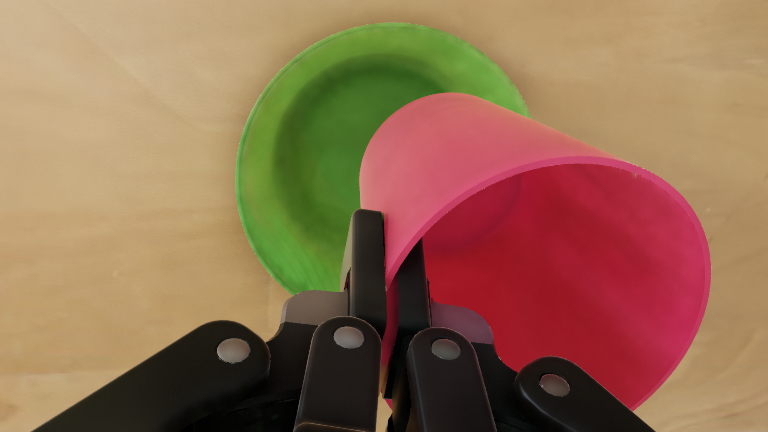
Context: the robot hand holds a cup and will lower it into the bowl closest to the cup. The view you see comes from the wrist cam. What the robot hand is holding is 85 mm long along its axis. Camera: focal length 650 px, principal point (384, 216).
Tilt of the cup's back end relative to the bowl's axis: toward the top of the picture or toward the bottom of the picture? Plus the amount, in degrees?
Down, 10 degrees
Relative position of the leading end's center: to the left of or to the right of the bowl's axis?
Right
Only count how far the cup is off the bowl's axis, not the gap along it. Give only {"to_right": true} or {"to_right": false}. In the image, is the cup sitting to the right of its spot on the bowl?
{"to_right": true}
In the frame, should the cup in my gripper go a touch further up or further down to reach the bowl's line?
down
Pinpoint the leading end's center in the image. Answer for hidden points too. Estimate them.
(443, 175)
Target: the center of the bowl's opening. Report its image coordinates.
(391, 183)
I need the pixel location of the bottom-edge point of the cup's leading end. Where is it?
(437, 250)
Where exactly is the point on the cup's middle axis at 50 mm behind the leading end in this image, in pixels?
(493, 246)
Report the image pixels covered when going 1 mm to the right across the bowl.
2.6
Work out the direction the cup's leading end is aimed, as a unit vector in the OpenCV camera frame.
[-0.18, -0.43, 0.89]
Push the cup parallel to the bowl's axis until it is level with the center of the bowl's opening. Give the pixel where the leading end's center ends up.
(423, 156)
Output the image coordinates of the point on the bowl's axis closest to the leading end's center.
(405, 206)
